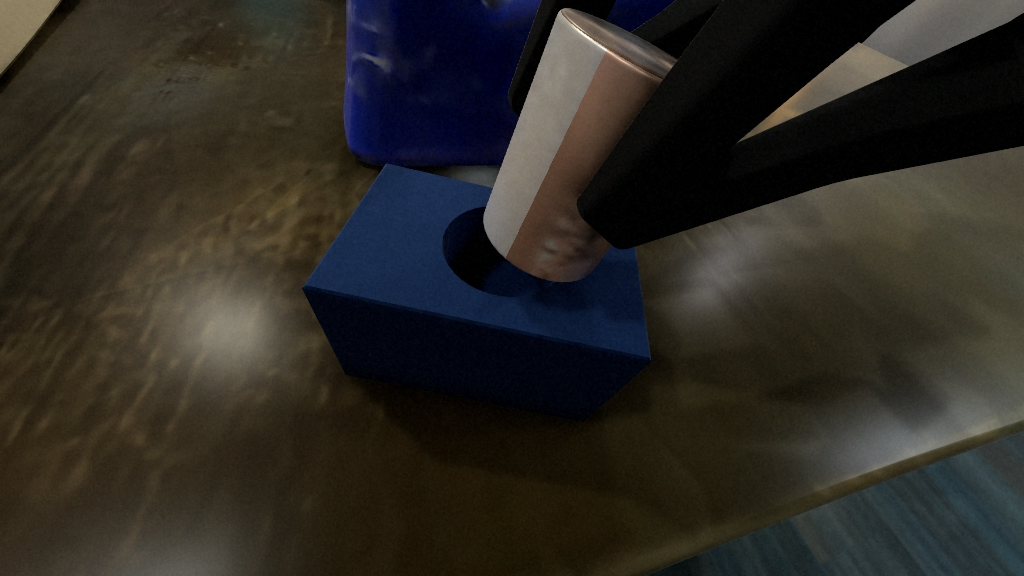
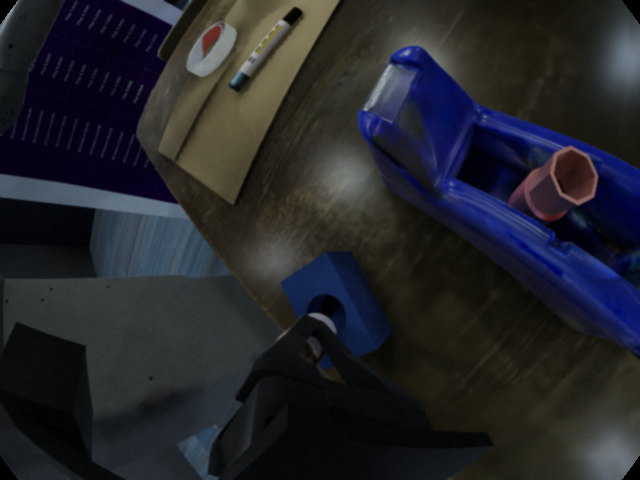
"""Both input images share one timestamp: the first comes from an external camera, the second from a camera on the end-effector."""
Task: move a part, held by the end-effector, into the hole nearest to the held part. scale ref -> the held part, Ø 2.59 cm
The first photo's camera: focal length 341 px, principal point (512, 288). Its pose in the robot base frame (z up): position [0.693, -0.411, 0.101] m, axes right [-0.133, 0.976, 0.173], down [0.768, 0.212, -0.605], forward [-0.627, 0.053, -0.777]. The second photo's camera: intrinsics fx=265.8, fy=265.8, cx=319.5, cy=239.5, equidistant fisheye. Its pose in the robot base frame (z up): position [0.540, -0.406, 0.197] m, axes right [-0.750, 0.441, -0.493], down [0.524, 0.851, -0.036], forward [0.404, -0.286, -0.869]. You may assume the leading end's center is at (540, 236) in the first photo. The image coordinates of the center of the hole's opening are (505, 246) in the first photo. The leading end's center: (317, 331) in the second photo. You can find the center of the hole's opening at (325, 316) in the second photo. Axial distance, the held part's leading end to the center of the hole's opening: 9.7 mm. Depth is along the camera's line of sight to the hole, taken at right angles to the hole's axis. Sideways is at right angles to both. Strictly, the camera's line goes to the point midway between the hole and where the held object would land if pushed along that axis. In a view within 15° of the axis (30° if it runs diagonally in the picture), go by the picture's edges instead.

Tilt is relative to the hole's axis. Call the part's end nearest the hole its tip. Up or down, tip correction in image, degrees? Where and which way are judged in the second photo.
Down 10°
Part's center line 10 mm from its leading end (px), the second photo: (312, 337)
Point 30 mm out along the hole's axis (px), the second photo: (300, 326)
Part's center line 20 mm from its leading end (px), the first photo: (587, 151)
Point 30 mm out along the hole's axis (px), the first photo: (532, 126)
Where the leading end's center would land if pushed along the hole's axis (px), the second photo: (325, 327)

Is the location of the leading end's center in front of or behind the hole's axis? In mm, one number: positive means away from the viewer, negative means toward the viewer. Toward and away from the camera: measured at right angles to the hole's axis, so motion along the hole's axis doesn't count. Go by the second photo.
5

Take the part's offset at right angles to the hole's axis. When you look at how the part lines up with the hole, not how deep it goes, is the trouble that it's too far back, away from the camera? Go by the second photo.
Yes

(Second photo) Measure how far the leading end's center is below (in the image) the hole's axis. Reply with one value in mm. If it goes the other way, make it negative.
7

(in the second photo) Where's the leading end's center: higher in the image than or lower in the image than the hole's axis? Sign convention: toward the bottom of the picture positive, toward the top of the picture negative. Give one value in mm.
7
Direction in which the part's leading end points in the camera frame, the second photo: [0.34, -0.06, 0.94]
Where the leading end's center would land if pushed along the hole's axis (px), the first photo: (530, 266)

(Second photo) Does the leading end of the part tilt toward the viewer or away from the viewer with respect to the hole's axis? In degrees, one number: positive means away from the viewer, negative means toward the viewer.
5

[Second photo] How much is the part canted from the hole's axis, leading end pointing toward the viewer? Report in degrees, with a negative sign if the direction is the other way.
-5
